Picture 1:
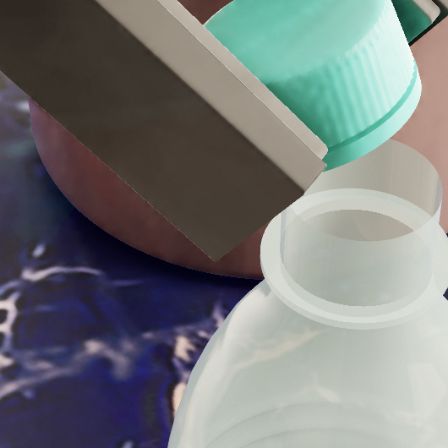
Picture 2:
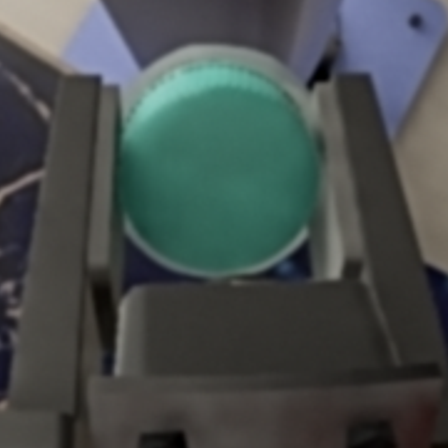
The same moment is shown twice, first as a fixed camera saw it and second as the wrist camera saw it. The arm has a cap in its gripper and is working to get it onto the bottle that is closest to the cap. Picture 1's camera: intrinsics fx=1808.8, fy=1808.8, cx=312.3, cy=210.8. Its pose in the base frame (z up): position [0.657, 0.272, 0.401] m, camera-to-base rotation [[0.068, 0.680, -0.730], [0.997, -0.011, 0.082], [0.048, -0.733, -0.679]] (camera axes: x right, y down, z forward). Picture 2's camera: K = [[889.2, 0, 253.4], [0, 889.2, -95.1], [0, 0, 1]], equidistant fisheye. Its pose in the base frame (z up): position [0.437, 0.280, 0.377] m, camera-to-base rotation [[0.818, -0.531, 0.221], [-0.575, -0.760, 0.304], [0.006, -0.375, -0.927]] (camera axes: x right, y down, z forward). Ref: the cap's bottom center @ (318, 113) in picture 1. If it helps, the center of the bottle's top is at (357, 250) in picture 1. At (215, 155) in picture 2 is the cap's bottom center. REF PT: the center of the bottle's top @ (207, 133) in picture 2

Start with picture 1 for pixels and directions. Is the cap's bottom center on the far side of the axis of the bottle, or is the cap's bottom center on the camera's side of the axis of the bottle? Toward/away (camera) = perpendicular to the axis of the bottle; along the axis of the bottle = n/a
far side
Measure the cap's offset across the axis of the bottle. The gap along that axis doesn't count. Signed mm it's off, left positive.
8 mm
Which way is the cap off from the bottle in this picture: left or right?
left
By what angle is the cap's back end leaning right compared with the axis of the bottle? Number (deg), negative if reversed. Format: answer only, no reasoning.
-21
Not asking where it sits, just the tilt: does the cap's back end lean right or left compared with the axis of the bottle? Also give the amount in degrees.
21° left
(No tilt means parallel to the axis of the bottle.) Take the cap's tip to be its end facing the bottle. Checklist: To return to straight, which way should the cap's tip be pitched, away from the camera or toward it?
The tip should be pitched 6° away from the camera.
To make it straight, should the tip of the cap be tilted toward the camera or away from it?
The tip should be tilted 6° away from the camera.
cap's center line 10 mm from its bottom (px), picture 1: (298, 60)
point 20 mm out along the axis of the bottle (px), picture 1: (365, 160)
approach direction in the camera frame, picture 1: [-0.05, 0.73, 0.68]
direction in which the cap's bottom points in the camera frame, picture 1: [0.31, 0.77, 0.55]
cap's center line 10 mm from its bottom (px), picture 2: (218, 171)
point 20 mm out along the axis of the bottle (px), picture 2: (202, 120)
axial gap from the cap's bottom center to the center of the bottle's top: 28 mm
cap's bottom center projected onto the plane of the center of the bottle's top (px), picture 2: (220, 169)
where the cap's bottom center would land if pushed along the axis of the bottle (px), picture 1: (310, 243)
